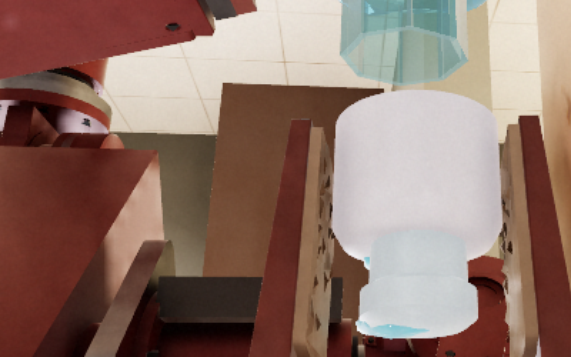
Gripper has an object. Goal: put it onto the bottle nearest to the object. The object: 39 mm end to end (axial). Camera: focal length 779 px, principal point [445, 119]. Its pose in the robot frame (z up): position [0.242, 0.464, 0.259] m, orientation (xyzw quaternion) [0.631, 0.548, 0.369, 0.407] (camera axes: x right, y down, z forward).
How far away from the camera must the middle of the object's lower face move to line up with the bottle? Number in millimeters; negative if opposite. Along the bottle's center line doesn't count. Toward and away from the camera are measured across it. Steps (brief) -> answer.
Leading end at [417, 130], bottle at [404, 58]
Gap along the axis ≈ 15.7 mm
Pushed straight on, it lands at [416, 57]
Its miss has a component of 0.5 px closer to the camera
Scale that way ≈ 2.35 px/mm
Offset = 0.5 / 2.35 = 0.2 mm
=> 0.2
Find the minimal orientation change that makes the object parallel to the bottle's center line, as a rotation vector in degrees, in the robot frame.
[1, 4, 0]
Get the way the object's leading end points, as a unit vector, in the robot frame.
[0.08, -0.01, -1.00]
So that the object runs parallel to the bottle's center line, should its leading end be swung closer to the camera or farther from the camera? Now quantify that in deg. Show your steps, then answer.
If it were straight, the object would be seen about 67° from end-on
It's seen about 63° from end-on
Its rear end leans 67 - 63 = 4° closer to the camera, so its leading end points farther from the camera
=> Closer, 4 degrees
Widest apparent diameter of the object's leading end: 161 px
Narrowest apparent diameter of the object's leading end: 74 px
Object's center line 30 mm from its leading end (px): [417, 283]
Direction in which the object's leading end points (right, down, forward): [-0.02, -0.88, 0.47]
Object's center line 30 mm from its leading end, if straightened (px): [417, 286]
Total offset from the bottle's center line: 2.4 mm
